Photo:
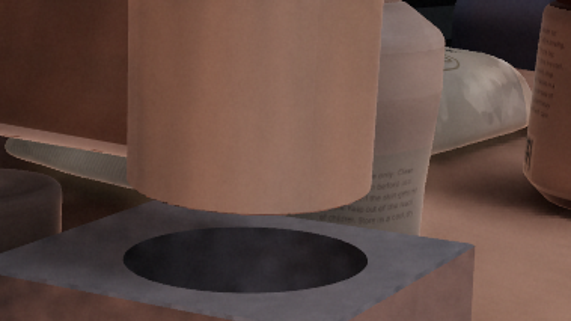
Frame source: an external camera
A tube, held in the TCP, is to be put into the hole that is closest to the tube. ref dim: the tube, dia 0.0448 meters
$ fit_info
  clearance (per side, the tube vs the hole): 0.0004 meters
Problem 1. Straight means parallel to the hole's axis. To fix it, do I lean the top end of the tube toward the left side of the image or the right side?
Left side
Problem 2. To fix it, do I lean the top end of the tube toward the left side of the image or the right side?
Left side
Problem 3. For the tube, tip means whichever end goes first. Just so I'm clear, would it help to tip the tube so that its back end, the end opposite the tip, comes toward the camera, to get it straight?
No
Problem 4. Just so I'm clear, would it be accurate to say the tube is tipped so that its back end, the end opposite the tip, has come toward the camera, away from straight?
Yes
